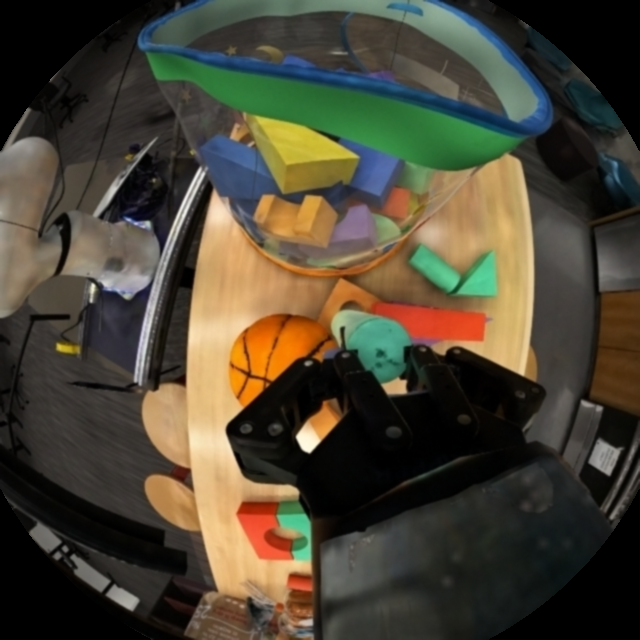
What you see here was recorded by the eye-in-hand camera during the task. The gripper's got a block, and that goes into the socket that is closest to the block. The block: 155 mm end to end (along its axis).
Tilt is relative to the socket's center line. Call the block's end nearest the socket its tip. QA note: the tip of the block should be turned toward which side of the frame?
Right

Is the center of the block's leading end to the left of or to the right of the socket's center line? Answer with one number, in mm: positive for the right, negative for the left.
-10

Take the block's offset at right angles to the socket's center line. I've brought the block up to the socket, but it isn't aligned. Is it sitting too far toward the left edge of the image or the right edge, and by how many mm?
The left edge, 10 mm

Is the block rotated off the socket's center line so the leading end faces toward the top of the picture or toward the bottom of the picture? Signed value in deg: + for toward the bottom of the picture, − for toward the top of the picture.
-3

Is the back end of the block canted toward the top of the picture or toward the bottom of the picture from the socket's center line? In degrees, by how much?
3 deg down

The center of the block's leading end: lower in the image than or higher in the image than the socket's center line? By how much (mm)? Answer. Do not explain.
13 mm lower

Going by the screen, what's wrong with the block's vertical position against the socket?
It's low

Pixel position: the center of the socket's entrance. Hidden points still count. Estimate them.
(352, 314)

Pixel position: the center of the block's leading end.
(347, 325)

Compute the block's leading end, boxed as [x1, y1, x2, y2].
[331, 309, 362, 341]

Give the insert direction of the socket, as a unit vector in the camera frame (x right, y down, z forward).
[0.04, -0.02, 1.00]

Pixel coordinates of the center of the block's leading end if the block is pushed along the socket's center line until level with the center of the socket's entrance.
(344, 324)
